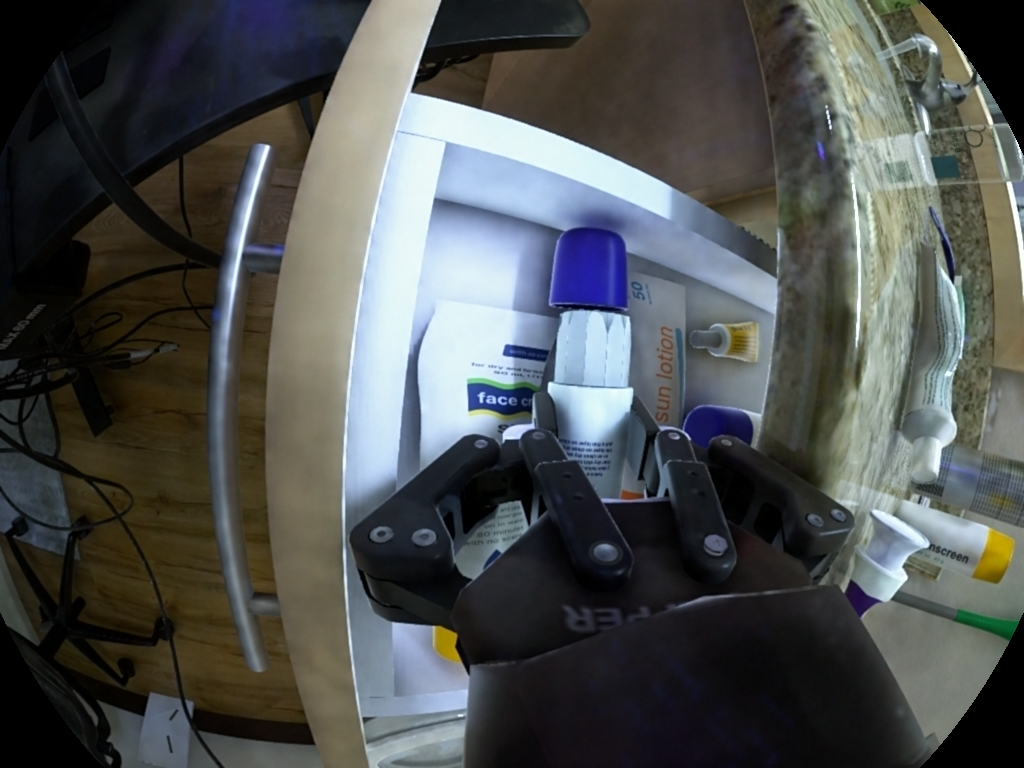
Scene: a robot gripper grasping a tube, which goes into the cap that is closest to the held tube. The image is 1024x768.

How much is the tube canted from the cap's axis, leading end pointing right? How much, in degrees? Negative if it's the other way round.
-1

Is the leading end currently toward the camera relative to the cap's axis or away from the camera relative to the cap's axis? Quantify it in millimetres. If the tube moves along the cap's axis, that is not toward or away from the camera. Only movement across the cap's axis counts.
Hard to tell from this view: somewhere between 25.0 mm toward and 3.0 mm away. I'd look again from closer, or from another side.

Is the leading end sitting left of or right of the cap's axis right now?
Right

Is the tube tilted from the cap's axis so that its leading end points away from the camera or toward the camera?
Away

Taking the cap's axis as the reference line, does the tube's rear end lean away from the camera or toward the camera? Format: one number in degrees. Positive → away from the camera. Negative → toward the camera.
-5
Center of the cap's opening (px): (588, 307)
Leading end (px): (594, 316)
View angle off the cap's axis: 86°
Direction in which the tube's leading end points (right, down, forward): [0.06, -1.00, -0.06]
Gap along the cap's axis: 4.2 mm
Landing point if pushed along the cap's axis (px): (594, 306)
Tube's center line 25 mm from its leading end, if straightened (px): (589, 373)
